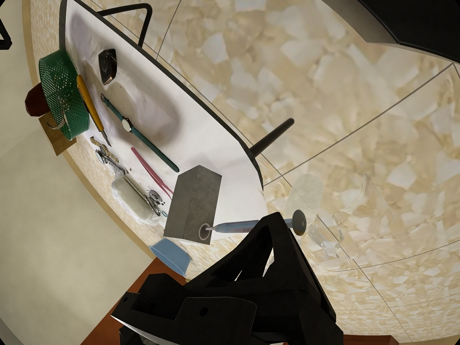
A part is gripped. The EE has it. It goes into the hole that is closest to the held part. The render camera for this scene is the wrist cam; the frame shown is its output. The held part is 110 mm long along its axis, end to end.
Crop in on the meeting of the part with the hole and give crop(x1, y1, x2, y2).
crop(180, 190, 280, 290)
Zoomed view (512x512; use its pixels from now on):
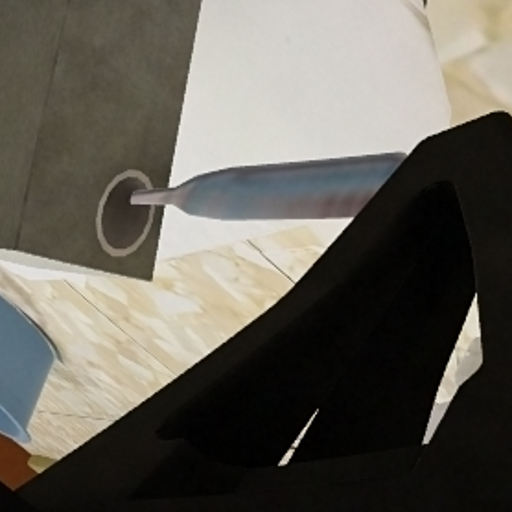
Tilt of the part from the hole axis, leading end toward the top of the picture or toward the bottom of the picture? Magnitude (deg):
0.2 deg down
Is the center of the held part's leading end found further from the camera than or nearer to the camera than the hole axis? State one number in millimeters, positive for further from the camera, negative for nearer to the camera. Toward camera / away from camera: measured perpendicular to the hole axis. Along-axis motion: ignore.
1.5
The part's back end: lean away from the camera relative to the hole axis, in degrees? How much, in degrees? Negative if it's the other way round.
-1.2
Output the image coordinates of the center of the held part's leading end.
[132, 197]
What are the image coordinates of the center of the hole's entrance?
[126, 213]
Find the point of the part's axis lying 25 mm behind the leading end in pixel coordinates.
[206, 196]
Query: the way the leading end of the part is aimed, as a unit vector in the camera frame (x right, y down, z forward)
[-0.63, 0.24, 0.74]
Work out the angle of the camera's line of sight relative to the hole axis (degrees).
33.0
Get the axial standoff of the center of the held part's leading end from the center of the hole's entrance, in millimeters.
0.2
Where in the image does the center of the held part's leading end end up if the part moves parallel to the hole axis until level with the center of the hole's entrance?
[132, 197]
